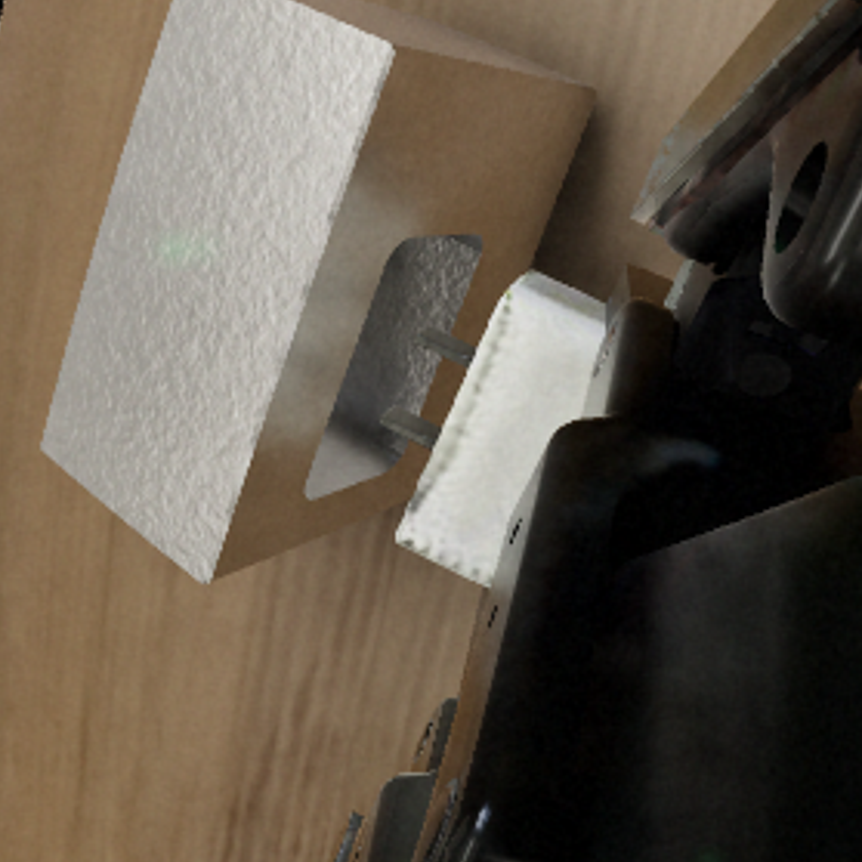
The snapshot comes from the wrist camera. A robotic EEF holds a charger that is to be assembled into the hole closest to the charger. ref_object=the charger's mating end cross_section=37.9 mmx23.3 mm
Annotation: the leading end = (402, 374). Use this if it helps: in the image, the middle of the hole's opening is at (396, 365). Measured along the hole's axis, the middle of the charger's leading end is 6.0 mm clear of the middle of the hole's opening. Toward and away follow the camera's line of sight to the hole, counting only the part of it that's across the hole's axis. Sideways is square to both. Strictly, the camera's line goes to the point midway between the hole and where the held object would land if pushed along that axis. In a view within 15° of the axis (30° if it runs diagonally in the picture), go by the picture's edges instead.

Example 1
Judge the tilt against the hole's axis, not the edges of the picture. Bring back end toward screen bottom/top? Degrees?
Toward screen bottom, 4°

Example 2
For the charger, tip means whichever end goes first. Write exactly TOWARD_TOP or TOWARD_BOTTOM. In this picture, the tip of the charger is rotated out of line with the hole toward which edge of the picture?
TOWARD_BOTTOM

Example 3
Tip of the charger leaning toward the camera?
Yes

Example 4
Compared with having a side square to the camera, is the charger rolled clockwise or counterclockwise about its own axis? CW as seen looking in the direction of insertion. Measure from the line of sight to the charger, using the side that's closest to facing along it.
counterclockwise

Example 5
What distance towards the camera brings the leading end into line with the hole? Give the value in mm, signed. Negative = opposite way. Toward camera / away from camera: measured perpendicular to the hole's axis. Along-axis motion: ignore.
-10

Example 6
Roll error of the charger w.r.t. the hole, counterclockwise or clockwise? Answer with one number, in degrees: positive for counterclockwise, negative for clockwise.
-2
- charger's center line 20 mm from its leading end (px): (537, 438)
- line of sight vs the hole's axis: 65 degrees
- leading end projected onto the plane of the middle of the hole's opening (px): (368, 353)
